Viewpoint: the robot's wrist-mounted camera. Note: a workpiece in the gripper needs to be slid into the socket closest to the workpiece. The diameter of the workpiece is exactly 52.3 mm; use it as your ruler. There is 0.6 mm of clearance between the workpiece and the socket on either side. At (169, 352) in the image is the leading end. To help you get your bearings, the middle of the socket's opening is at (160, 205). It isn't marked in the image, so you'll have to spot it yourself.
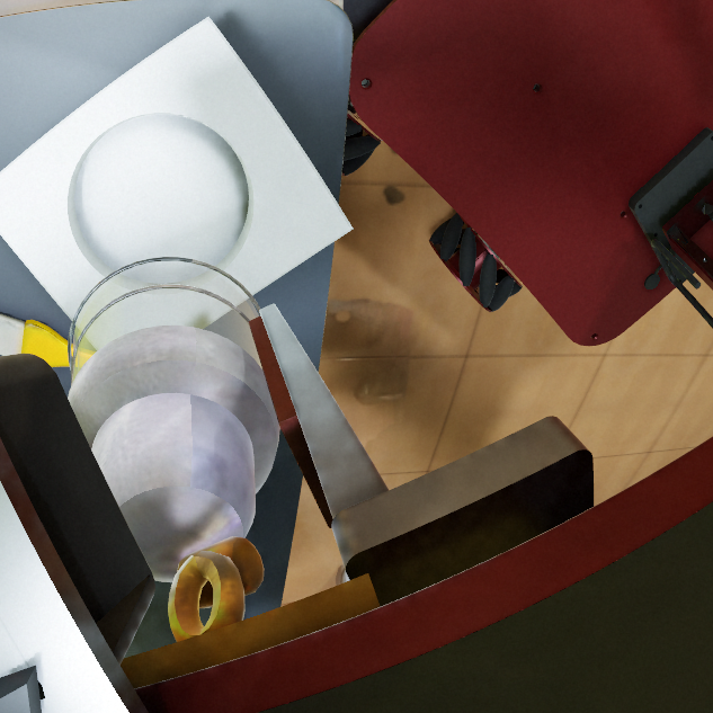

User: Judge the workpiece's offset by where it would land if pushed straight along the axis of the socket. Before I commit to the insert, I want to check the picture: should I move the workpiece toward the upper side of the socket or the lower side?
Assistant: Move it toward the upper side in the picture.
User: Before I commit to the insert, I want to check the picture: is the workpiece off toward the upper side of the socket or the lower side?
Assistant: It's off toward the lower side in the picture.
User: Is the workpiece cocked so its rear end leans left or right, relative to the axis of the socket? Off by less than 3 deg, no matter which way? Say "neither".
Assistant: neither
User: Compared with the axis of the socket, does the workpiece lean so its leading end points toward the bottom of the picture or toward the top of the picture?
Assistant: Up
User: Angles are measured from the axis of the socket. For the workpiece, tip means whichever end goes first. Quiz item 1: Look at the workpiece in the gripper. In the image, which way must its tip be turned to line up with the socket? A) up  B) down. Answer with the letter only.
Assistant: B
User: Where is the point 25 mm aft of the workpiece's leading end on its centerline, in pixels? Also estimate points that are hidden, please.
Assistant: (170, 403)
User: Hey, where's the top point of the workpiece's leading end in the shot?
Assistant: (166, 255)
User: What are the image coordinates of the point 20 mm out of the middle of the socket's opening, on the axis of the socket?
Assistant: (157, 215)
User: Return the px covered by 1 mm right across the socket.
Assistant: 3.5
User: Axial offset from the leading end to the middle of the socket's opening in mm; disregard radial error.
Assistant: Hard to tell when looking along the axis: roughly 12 to 30 mm. A side view would settle it.
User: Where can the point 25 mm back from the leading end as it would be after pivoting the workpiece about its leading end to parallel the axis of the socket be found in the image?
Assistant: (167, 394)
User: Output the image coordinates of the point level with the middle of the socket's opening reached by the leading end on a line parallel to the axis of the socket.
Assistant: (170, 318)
